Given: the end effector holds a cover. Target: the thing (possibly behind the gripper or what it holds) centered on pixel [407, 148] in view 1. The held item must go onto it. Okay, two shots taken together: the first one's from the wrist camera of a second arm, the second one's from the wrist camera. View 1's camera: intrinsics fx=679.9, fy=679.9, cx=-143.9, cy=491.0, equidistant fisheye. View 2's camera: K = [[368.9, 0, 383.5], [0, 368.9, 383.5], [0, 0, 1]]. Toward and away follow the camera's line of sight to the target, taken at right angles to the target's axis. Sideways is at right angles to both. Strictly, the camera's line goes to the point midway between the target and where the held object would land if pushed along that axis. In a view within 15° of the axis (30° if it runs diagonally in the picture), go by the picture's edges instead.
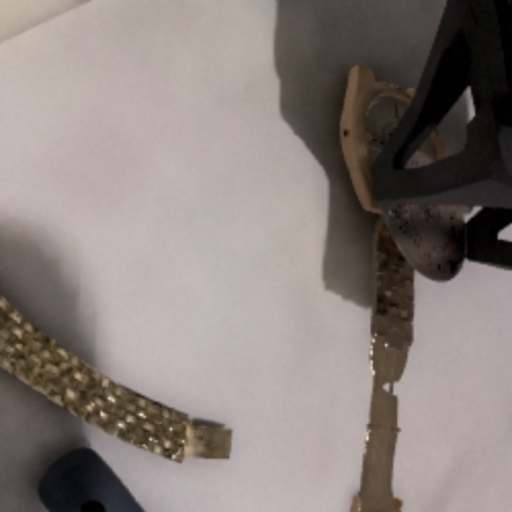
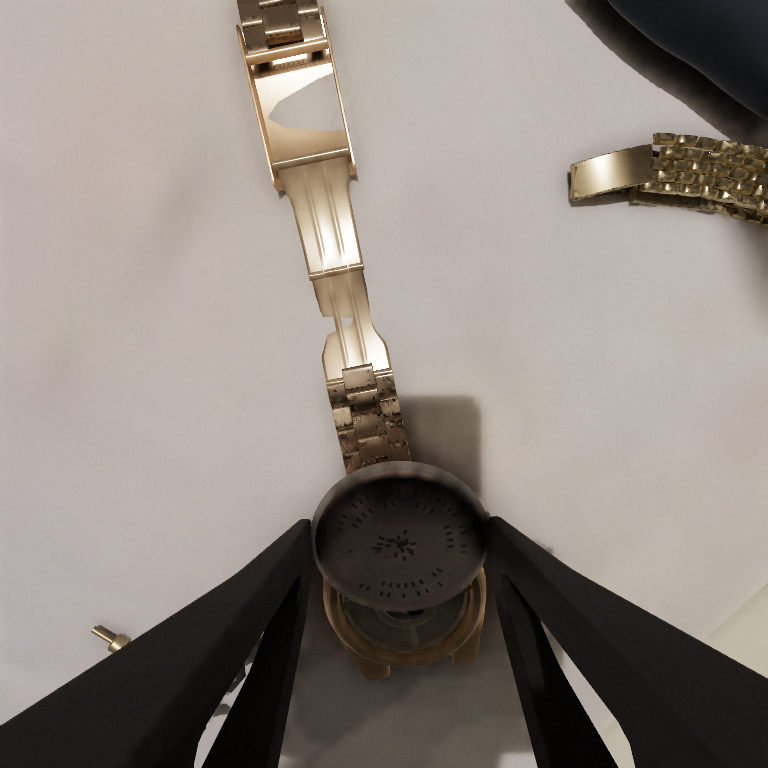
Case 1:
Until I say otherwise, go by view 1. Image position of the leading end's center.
(423, 212)
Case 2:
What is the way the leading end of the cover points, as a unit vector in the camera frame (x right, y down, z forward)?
[-0.05, -0.05, 1.00]
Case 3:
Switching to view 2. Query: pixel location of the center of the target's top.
(405, 601)
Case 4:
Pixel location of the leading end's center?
(399, 539)
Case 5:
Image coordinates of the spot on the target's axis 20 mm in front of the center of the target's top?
(409, 653)
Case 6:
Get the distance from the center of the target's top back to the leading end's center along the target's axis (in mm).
9.9
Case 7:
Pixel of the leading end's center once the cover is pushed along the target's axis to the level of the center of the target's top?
(398, 522)
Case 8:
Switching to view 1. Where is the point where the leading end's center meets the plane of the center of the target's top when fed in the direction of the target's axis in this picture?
(406, 215)
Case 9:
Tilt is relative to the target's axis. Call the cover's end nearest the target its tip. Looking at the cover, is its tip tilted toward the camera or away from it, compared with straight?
toward
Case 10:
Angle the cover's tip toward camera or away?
away
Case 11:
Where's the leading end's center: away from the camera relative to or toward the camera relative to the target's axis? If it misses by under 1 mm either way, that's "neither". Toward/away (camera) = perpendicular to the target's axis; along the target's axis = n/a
toward
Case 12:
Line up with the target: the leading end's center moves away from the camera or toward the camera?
away
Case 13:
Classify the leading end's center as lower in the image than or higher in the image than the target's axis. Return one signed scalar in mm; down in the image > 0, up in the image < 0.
+24.5
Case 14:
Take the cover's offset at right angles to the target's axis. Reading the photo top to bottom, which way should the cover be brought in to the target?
Toward the top
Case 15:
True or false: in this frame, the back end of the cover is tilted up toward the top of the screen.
True
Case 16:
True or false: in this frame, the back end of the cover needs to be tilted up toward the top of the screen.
False
